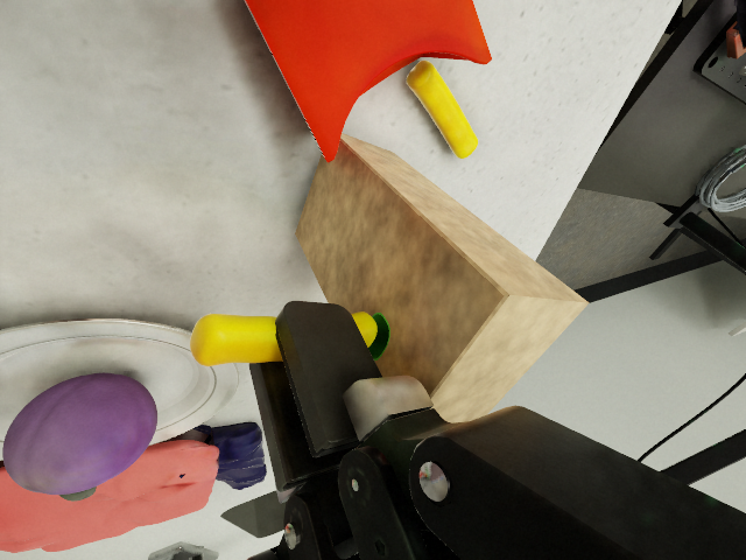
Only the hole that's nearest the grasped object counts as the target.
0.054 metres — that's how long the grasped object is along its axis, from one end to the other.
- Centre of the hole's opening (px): (375, 336)
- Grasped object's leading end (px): (367, 331)
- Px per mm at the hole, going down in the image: 3.1
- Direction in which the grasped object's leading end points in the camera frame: [0.70, 0.07, 0.71]

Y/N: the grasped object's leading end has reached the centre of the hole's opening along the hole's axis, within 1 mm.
Yes
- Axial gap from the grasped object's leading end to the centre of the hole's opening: 0.9 mm
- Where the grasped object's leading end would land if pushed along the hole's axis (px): (369, 331)
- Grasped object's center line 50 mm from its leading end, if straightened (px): (204, 331)

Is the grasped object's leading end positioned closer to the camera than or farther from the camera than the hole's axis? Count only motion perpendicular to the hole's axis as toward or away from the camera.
Farther

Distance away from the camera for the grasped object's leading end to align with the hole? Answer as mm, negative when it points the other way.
-3.5

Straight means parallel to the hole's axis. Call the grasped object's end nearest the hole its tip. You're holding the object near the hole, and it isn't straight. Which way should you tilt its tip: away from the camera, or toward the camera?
toward

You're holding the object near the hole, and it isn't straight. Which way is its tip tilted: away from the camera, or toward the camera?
away

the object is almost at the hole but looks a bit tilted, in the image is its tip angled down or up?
its tip is angled up.

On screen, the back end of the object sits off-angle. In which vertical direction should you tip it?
Up
